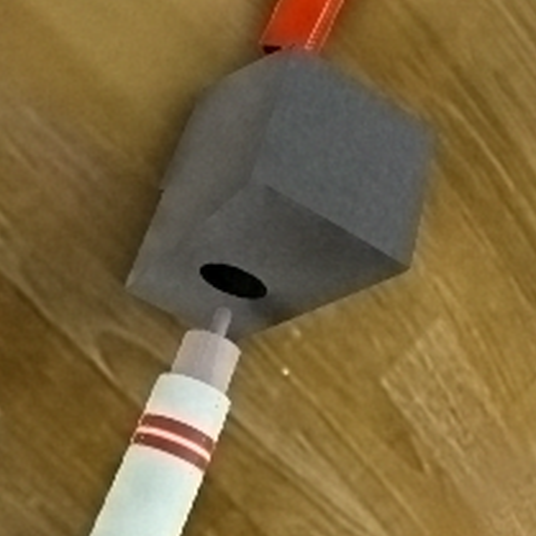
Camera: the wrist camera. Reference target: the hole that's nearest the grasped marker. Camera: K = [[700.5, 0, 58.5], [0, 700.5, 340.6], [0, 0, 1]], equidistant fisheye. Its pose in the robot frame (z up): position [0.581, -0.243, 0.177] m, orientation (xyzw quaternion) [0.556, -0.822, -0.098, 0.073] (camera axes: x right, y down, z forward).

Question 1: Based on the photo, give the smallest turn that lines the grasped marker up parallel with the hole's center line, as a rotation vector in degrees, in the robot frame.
[-1, -2, 1]
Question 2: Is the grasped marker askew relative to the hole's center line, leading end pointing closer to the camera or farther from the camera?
Farther
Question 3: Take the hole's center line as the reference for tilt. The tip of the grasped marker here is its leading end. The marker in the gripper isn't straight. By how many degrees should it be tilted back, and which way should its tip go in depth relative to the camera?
3°, tip toward the camera
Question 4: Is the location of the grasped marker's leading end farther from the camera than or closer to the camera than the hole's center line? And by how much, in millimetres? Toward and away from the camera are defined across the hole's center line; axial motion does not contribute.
3.1 mm farther
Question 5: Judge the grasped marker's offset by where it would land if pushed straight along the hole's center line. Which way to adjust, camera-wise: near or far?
Near.
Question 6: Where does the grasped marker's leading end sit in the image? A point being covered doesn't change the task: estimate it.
(225, 308)
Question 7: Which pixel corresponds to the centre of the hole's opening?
(233, 281)
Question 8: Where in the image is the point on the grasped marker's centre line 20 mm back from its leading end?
(189, 403)
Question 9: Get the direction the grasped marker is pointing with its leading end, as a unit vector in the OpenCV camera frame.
[0.40, -0.87, 0.27]
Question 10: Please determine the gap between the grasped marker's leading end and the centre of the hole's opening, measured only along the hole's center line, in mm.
4.3
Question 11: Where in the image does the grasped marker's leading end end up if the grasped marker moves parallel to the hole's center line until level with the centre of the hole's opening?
(232, 288)
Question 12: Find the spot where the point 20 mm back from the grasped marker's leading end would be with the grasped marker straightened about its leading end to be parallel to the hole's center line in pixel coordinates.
(190, 405)
